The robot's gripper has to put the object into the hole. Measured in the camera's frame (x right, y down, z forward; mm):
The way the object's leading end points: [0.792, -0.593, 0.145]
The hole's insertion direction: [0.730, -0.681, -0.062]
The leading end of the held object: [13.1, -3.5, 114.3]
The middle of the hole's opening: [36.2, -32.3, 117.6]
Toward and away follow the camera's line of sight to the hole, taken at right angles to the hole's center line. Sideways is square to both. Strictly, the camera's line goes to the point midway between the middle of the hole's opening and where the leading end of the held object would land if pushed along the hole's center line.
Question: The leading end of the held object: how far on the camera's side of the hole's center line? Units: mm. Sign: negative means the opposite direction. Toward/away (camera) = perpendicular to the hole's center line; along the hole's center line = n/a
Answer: 5.5
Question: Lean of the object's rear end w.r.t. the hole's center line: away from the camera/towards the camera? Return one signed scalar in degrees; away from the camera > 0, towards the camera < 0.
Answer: -12
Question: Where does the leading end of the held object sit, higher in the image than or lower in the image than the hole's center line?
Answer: lower
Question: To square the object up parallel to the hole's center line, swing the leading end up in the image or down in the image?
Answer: up
